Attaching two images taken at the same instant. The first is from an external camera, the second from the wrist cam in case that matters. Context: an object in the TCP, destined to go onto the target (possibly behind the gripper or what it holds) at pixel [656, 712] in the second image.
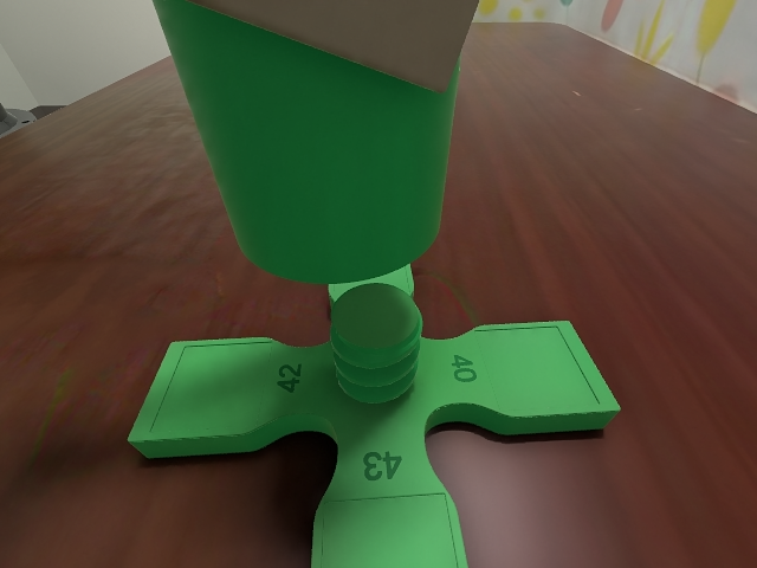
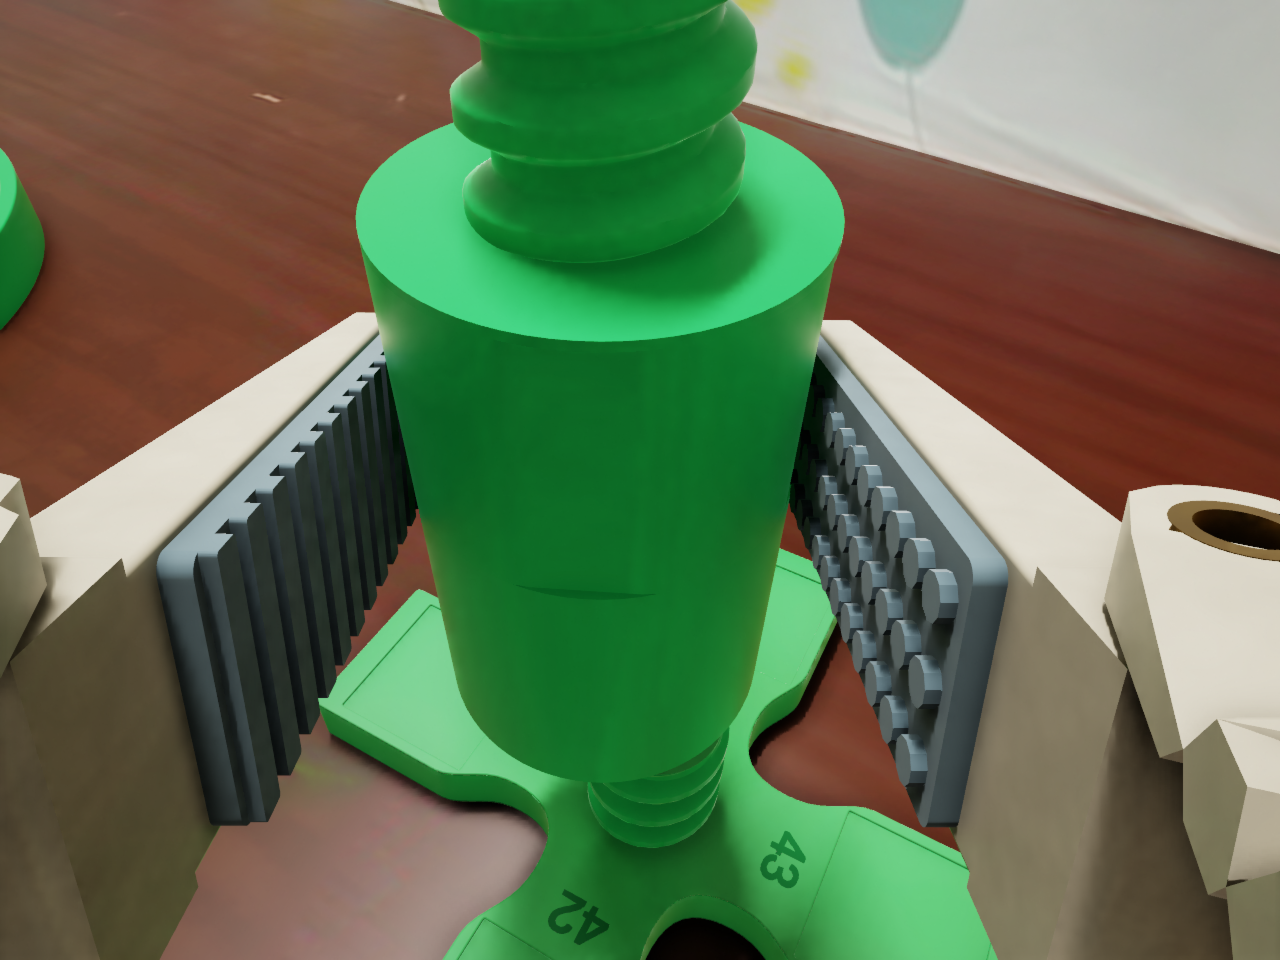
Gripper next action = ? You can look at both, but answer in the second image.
Move the object 8.1 mm right and 3.5 mm to the far side. Then guide it straight on.
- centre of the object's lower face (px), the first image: [339, 215]
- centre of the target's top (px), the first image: [375, 312]
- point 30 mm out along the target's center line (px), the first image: [372, 205]
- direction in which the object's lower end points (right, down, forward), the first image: [0.01, 0.73, 0.68]
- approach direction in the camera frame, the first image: [0.01, 0.73, 0.69]
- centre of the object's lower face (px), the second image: [605, 641]
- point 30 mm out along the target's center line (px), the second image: [665, 599]
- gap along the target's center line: 24.5 mm
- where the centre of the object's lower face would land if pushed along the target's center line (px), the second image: [605, 730]
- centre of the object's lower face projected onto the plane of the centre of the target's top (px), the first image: [347, 297]
